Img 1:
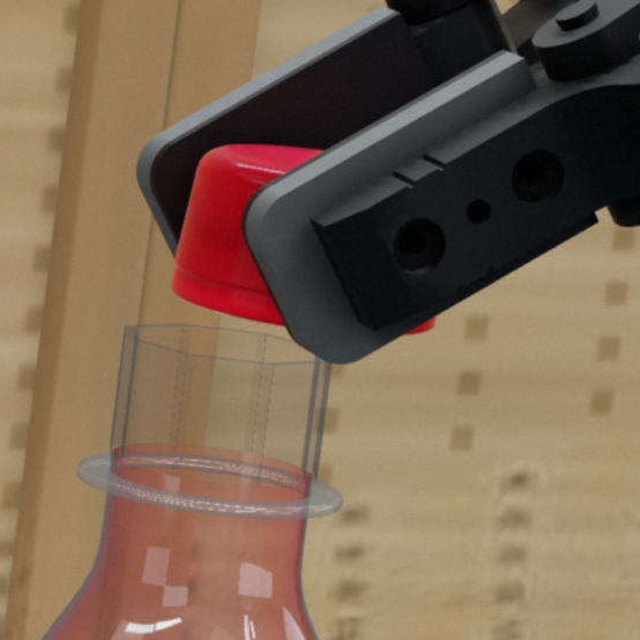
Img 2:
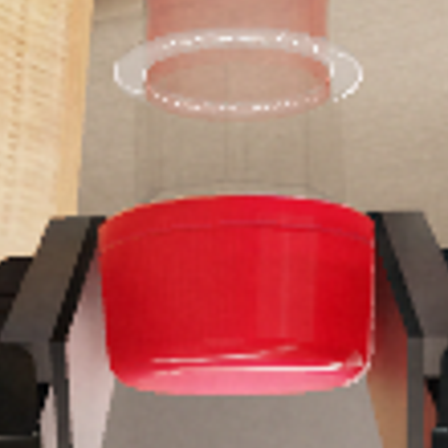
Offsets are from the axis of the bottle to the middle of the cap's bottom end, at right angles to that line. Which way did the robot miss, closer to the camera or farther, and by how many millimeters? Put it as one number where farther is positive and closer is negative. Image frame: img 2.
-9.1 mm
